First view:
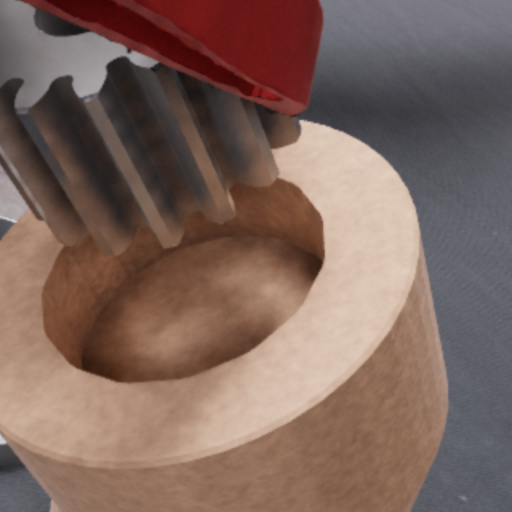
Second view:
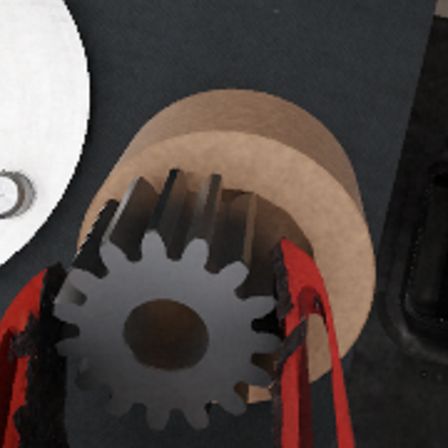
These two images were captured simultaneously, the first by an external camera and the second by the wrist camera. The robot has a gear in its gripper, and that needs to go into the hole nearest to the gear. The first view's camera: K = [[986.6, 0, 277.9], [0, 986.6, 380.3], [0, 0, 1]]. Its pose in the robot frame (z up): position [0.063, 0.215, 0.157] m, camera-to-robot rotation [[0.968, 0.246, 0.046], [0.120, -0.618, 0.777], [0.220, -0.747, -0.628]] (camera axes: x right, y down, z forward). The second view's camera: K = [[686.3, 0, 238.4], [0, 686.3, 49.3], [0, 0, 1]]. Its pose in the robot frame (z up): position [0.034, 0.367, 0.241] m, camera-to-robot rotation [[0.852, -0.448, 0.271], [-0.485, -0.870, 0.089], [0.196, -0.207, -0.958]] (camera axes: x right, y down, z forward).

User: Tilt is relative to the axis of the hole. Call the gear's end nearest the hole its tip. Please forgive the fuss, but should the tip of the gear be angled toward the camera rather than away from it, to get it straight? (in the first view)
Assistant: Yes

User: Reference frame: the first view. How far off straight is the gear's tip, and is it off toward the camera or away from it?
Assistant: 2°, away from the camera

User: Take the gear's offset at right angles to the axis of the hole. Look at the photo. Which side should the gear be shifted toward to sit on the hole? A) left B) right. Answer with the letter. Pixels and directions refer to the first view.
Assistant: A

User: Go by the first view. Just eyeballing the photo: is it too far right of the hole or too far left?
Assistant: It's too far right.

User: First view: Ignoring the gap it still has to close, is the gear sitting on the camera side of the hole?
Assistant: No

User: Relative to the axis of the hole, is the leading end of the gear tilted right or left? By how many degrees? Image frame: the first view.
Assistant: right, 3°

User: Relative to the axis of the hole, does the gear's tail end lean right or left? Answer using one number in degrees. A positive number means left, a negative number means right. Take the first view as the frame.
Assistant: +3
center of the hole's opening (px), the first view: x=180, y=265
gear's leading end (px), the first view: x=164, y=149
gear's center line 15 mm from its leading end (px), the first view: x=123, y=65
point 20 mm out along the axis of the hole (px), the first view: x=132, y=160
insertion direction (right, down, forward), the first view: [0.24, 0.61, 0.75]
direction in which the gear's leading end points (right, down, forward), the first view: [0.28, 0.57, 0.77]
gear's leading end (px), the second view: x=187, y=257
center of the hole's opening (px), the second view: x=223, y=274
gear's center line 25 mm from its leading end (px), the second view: x=166, y=334
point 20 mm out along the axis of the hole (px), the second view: x=214, y=326
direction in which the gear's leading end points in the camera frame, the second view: [0.08, -0.27, 0.96]
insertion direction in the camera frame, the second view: [0.07, -0.21, 0.97]
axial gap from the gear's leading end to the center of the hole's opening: 1.17 cm
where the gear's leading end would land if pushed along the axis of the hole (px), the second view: x=194, y=231
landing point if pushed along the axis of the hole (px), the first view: x=189, y=208
